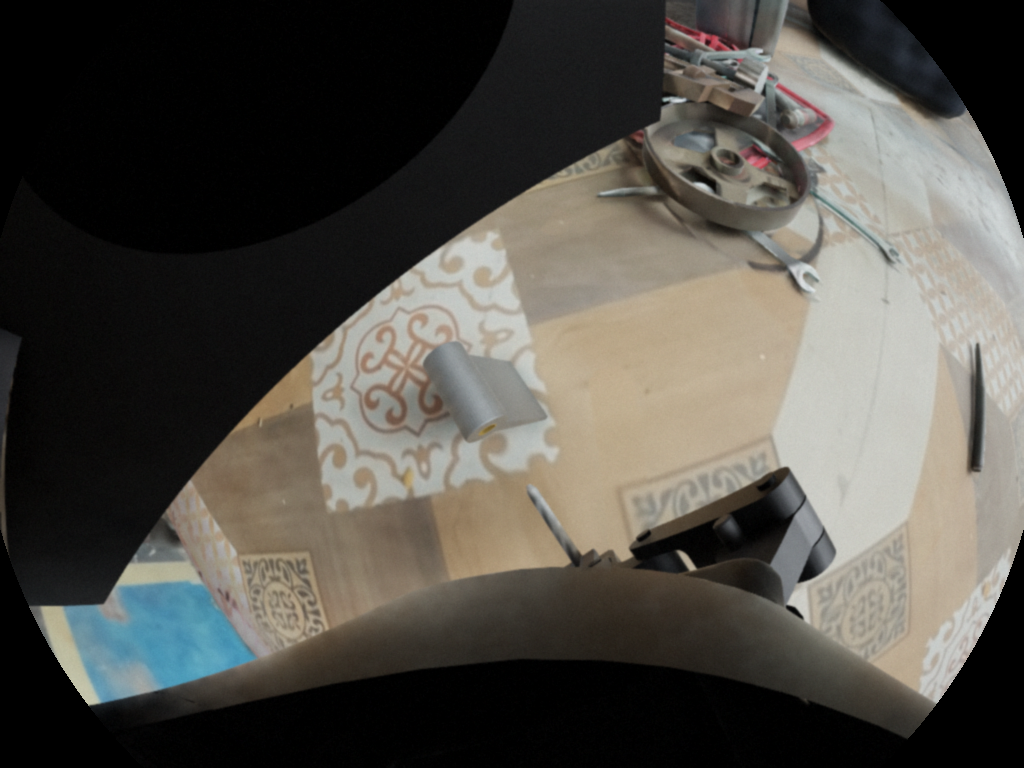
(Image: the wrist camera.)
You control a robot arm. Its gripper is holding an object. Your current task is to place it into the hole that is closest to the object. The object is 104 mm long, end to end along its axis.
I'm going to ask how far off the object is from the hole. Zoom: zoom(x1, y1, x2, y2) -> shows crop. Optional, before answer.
zoom(410, 380, 590, 560)
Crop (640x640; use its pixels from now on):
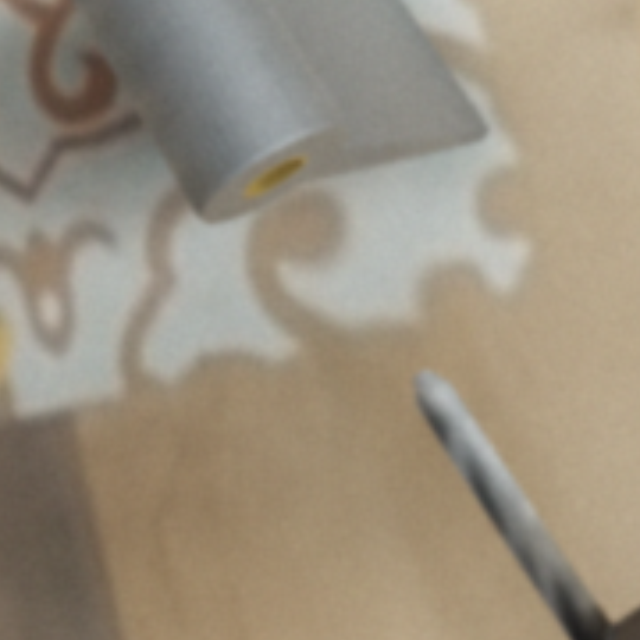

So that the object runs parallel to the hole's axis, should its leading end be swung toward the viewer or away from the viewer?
Toward

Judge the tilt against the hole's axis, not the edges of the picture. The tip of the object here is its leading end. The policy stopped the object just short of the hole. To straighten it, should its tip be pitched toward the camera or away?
Its tip should be pitched toward the camera.

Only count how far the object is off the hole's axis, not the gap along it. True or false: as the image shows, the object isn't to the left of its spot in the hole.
True

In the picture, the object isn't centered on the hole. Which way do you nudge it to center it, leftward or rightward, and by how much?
Leftward, 2.2 mm
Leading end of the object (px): (419, 373)
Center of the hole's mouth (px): (275, 176)
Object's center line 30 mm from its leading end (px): (546, 566)
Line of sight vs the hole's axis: 75.9°

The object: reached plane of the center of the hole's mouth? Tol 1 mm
No
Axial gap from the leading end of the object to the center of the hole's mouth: 32.7 mm
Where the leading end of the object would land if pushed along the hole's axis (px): (289, 167)
